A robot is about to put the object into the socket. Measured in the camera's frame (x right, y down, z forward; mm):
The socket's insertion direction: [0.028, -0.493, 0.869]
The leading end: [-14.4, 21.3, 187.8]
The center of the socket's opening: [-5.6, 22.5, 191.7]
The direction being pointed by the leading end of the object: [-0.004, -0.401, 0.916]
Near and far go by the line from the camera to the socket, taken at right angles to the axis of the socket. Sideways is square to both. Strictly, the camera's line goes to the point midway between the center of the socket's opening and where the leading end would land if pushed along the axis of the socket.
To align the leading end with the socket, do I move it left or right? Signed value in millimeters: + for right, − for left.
+9
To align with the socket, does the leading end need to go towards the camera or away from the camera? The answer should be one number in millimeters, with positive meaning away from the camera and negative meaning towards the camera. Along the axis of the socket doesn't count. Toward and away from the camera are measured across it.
+2
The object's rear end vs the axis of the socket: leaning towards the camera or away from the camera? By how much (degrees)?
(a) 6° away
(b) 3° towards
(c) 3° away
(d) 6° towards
d
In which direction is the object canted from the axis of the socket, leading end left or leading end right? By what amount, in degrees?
Left, 1°
